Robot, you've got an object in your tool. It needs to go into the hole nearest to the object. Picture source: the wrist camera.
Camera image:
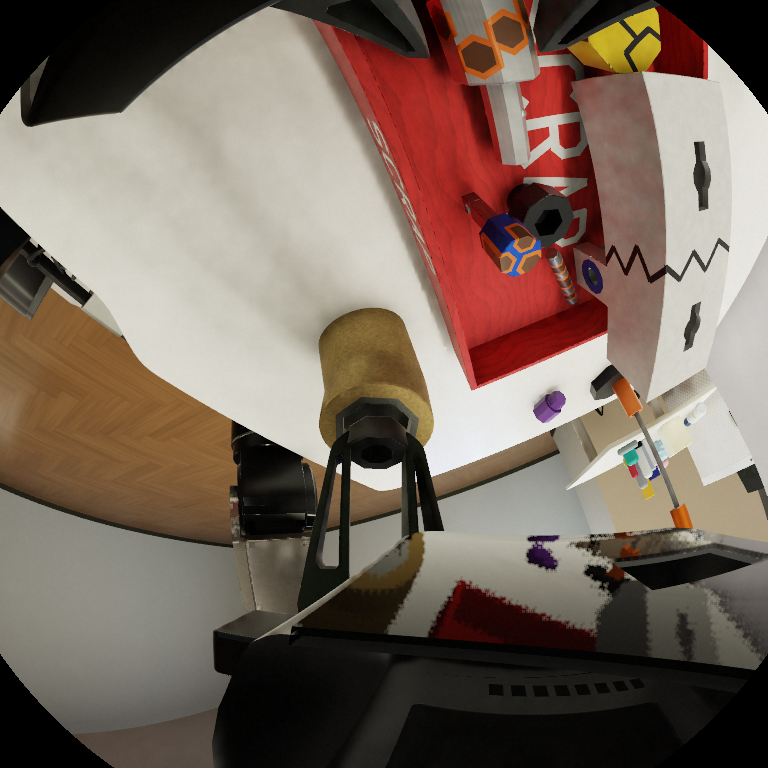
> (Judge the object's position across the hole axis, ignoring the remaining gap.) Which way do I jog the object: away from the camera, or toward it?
away

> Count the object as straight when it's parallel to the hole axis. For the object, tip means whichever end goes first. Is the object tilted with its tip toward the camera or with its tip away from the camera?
It's tilted 7° with its tip toward the camera.

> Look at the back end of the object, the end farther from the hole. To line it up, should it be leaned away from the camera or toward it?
Toward it

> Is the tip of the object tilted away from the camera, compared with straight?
No
